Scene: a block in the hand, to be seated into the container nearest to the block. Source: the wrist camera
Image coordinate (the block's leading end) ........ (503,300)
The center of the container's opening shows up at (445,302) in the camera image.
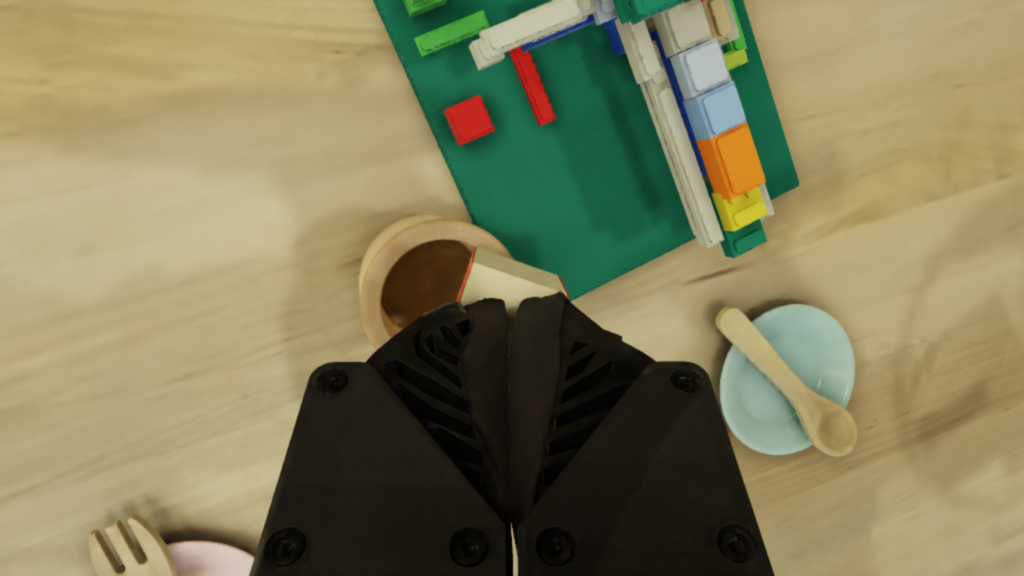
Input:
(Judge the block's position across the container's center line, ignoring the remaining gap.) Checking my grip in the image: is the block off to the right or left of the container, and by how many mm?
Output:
Right, 18.0 mm
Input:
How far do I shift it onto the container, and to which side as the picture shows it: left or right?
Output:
18.0 mm to the left
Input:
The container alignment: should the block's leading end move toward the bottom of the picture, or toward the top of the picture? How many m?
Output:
down, 0.0019 m
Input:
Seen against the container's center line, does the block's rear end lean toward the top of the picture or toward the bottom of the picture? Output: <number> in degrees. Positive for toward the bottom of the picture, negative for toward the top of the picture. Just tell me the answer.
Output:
4
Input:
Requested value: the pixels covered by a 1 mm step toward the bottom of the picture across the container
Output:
2.8
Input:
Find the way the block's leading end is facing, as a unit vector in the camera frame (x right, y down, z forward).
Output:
[-0.02, -0.21, 0.98]
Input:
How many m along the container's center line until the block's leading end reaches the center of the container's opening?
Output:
Hard to tell from nearly end-on: about 0.0000 to 0.0210 m. A look from the side would settle it.
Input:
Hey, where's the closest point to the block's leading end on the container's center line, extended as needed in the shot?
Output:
(450,308)
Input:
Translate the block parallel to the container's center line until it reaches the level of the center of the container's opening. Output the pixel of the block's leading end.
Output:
(494,295)
